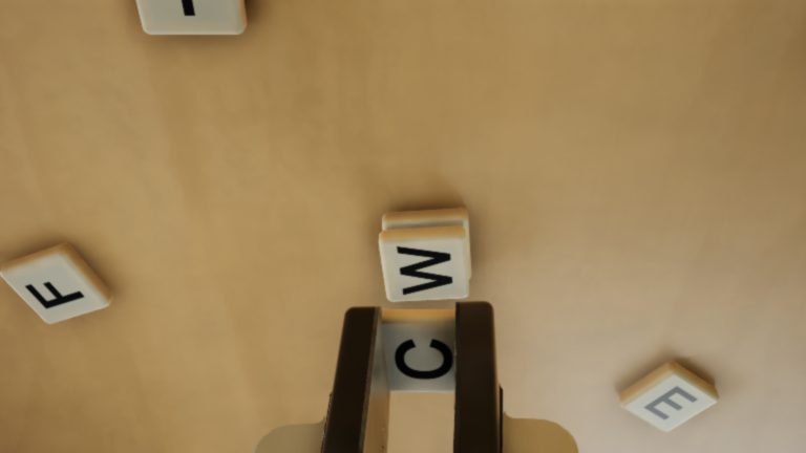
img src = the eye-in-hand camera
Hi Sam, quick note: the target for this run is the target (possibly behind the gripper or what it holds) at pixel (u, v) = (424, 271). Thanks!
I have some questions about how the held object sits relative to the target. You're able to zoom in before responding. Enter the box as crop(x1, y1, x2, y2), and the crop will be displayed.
crop(300, 193, 560, 453)
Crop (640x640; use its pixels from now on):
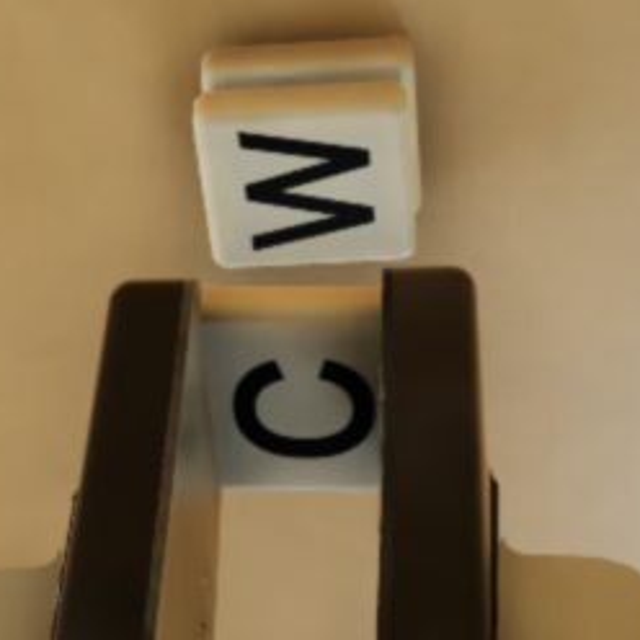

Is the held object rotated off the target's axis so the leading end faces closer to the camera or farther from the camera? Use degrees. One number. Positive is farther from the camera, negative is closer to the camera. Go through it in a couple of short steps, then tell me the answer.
If it were straight, the held object would be seen about 47° from end-on
It's seen about 37° from end-on
Its back end leans 47 - 37 = 10° closer to the camera, so its leading end points farther from the camera
So: +10

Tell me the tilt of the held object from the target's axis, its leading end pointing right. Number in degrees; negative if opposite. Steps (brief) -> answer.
Leading end at (305, 374)
10 mm back along its center line: (299, 451)
If it were straight, that would be at (304, 468)
The difference has a component of 5.0 px left
At about 12.67 px/mm, that's 5.0 / 12.67 = 0.4 mm
Its back end leans asin(0.4 / 10) = 2° that way, so its leading end points right
So: +2

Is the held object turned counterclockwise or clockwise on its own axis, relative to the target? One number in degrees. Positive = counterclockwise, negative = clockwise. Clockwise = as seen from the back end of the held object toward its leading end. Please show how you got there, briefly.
Across its leading end, its midline runs from (193, 374) to (418, 375)
Matched to the target, that would run from (193, 377) to (418, 371)
So it's rolled about 2° clockwise
So: -2

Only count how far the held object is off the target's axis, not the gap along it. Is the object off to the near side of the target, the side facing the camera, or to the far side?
far

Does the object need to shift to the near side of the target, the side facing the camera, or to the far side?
near

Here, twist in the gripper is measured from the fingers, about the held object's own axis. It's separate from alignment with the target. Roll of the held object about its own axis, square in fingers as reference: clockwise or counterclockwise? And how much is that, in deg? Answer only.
clockwise, 2 degrees

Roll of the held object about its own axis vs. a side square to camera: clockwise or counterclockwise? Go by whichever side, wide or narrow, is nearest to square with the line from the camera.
counterclockwise
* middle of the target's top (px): (306, 192)
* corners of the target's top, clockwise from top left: (189, 117), (408, 104), (417, 263), (213, 273)
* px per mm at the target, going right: 11.2
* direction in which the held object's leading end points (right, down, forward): [0.07, -0.47, 0.88]
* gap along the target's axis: 17.5 mm
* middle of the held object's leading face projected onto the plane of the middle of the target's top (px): (306, 230)
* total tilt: 11 degrees
